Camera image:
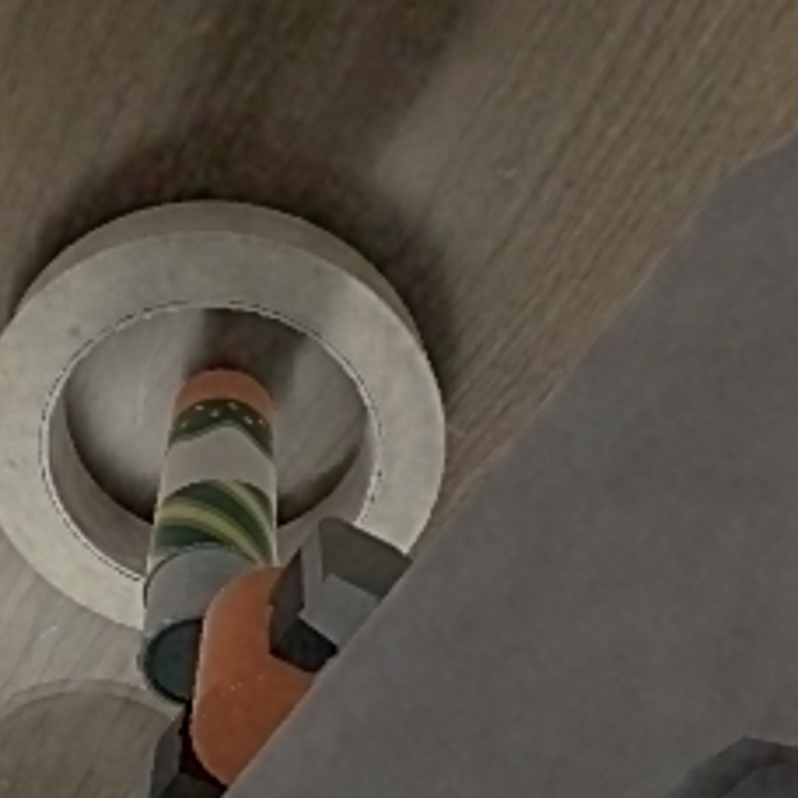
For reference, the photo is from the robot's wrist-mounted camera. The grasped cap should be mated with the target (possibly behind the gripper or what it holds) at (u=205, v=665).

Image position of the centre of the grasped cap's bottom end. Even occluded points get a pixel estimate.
[284, 631]
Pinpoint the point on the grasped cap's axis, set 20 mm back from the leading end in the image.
[282, 717]
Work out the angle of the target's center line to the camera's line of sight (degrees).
42 degrees
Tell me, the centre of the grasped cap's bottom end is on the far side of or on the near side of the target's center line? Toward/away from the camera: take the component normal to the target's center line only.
near side
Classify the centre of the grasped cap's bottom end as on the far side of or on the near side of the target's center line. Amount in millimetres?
near side, 14.3 mm
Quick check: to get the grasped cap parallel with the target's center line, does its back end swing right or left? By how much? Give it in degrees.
right, 2 degrees
